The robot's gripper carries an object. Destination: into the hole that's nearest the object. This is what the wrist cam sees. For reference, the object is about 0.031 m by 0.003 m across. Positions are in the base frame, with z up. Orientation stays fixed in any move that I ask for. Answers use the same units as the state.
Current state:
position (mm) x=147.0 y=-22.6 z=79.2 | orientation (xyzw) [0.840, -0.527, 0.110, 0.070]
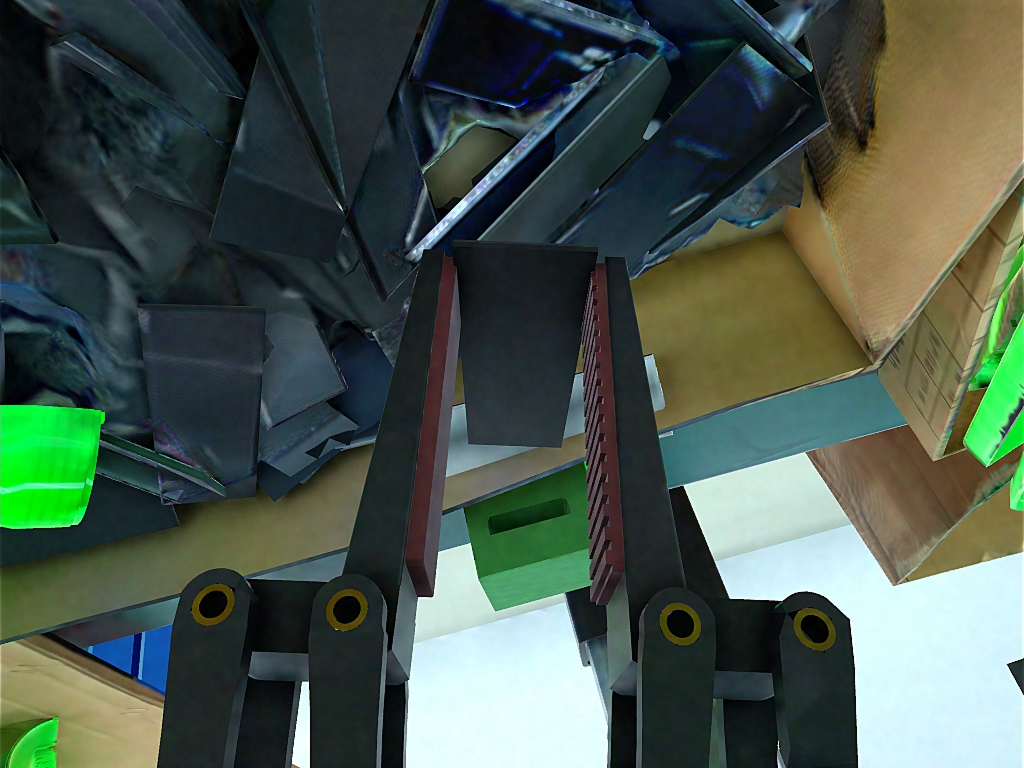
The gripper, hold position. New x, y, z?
x=147.0 y=-22.6 z=79.2

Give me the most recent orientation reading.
[0.840, -0.527, 0.110, 0.070]
